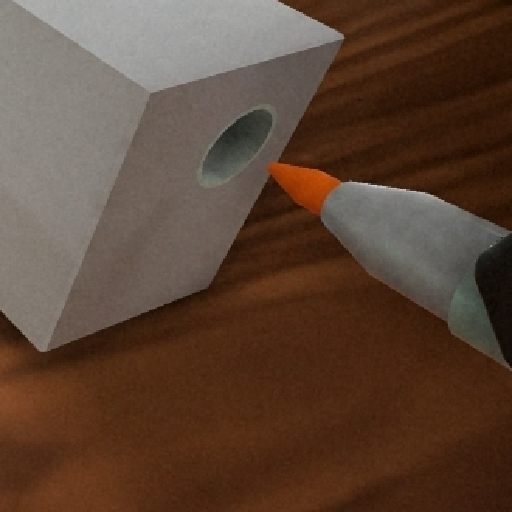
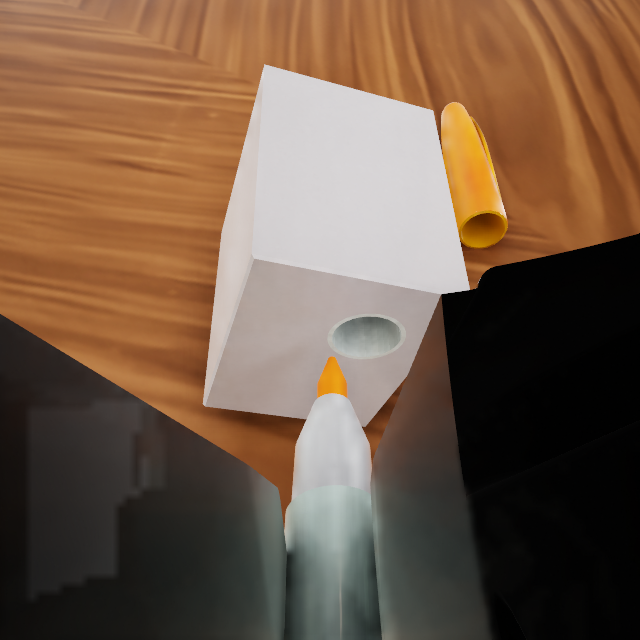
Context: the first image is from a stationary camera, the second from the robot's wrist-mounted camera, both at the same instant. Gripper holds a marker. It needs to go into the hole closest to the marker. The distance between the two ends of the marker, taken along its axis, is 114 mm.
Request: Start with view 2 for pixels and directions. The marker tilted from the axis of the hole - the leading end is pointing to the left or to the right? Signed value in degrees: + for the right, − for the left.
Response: 1

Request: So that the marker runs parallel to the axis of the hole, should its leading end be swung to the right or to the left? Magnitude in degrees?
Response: left, 1°

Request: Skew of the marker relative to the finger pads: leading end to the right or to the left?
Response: right

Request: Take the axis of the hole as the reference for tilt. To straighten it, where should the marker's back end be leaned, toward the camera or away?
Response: It should be leaned away from the camera.

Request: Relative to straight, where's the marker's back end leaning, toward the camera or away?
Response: It's leaning toward the camera.

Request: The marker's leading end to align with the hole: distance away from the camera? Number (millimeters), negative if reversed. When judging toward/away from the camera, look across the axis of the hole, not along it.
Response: 8.2

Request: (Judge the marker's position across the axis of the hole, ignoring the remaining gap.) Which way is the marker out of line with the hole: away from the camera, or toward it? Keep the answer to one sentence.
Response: It is out of line toward the camera.

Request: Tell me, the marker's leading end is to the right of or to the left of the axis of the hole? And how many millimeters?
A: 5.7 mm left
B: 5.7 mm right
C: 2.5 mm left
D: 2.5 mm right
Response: A
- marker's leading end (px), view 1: [267, 165]
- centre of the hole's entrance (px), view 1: [236, 147]
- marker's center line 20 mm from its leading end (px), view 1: [432, 252]
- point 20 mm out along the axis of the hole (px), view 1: [374, 238]
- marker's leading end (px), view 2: [332, 356]
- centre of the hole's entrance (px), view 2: [366, 337]
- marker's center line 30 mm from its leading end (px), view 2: [331, 547]
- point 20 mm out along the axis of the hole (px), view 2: [374, 446]
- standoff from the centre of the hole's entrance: 8.8 mm
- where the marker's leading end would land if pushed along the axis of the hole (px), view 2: [330, 310]
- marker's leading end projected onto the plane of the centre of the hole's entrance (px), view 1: [209, 126]
